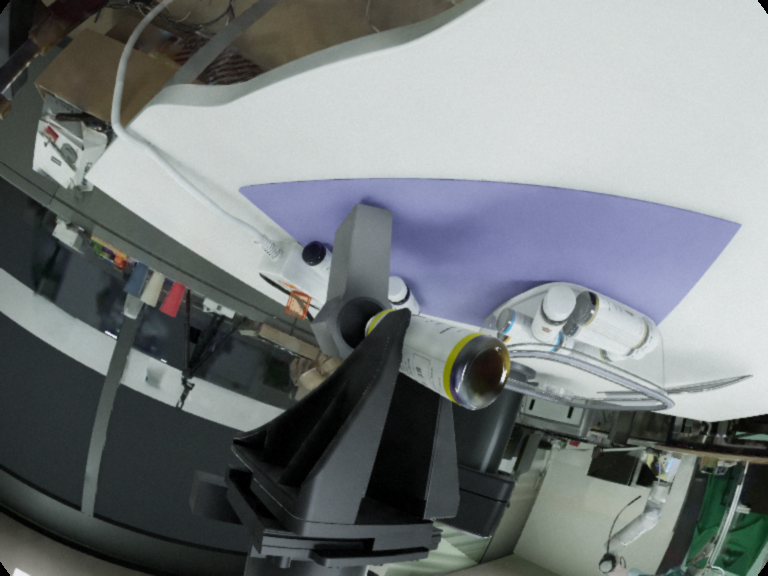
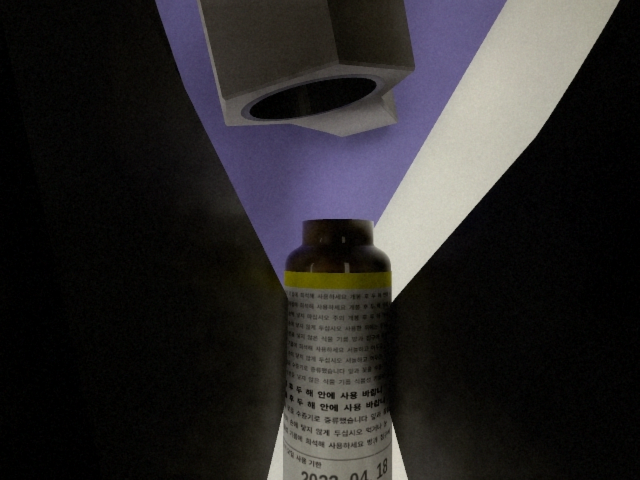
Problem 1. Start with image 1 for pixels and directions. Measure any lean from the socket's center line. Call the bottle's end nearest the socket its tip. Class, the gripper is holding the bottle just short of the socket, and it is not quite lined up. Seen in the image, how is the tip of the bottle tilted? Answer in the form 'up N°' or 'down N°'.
up 12.9°

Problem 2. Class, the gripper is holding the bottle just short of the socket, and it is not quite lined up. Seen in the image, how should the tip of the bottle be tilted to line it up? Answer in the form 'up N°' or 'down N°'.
down 12.9°

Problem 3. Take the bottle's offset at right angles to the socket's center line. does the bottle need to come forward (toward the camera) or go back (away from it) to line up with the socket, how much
back, 1.3 mm

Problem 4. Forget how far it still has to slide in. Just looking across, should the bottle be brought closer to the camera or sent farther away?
farther away

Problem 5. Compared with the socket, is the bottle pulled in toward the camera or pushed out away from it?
Pulled in

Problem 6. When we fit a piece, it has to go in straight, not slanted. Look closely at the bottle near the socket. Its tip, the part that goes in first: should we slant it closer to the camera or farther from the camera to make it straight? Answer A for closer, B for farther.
B

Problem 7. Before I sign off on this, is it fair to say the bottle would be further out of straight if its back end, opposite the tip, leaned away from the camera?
Yes

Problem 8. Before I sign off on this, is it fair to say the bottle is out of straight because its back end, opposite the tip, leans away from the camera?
Yes

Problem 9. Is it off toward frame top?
No

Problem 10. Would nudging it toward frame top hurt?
No
